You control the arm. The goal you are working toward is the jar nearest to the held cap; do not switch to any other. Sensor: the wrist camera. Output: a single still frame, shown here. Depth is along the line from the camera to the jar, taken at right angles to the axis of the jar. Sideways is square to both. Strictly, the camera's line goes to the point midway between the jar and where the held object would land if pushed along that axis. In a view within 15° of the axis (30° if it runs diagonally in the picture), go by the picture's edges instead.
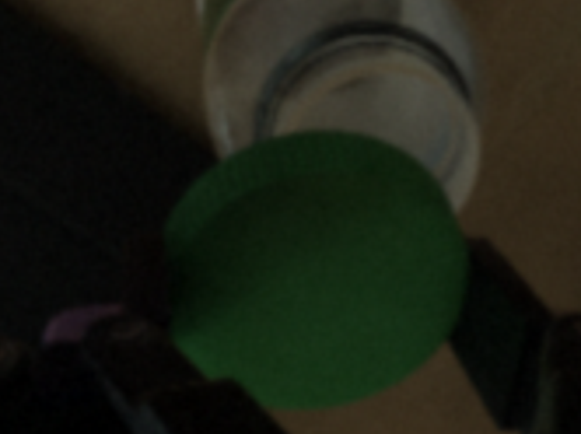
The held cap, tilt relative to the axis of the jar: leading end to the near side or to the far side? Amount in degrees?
near side, 6.0°
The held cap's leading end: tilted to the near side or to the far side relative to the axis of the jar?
near side
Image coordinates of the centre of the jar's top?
(382, 165)
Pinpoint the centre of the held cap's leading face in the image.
(310, 264)
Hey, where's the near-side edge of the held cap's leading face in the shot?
(260, 141)
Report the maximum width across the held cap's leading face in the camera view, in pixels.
302 px
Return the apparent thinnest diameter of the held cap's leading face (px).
240 px
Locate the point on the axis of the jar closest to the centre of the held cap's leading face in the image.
(418, 244)
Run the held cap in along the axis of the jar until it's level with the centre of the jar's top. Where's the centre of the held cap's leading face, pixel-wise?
(290, 183)
